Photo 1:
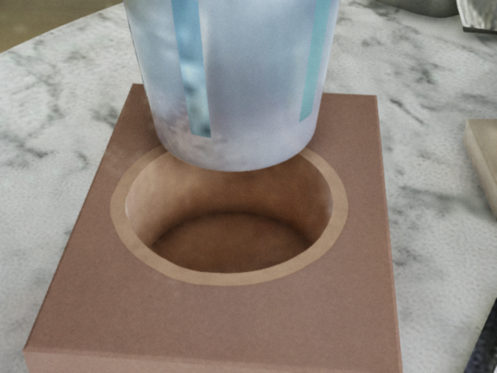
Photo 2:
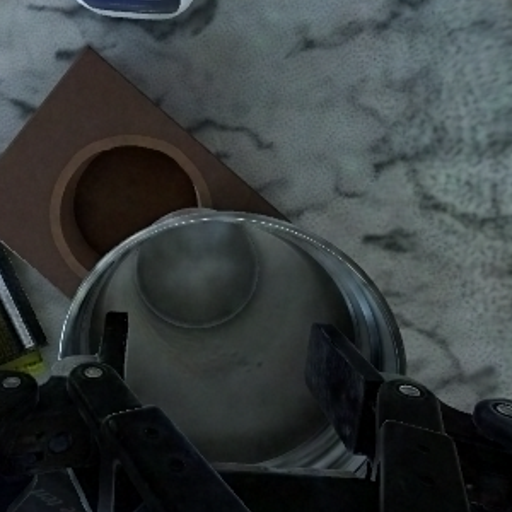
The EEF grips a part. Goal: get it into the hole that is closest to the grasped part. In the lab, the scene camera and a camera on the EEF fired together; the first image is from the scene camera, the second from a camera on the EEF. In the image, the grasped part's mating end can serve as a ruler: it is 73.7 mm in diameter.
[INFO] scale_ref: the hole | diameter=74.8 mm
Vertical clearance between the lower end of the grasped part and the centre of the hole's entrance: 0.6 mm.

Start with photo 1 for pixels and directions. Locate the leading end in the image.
(234, 127)

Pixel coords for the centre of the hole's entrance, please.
(229, 197)

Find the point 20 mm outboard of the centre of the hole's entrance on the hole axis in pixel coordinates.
(228, 153)

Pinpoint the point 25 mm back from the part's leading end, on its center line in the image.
(233, 73)

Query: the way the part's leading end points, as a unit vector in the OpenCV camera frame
[0.00, 0.78, 0.63]

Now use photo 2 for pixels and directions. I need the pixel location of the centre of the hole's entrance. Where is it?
(130, 216)

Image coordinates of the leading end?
(196, 267)

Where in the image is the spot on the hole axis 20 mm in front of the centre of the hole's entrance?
(127, 223)

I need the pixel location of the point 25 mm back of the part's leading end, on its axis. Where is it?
(200, 281)

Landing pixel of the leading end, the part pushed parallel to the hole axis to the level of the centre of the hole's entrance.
(196, 267)

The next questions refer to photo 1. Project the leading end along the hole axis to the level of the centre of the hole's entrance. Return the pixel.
(234, 128)

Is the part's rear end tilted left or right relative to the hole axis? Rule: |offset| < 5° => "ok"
ok

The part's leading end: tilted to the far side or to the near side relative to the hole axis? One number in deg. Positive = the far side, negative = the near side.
-1

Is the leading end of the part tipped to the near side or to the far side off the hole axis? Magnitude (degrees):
1° to the near side

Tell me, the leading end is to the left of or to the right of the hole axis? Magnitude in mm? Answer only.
2.4 mm right

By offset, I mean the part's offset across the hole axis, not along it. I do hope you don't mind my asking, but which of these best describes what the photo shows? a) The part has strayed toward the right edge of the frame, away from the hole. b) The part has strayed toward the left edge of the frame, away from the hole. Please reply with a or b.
a

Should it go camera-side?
Yes.

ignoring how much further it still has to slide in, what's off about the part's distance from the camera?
it's too far

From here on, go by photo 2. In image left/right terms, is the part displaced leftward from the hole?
No
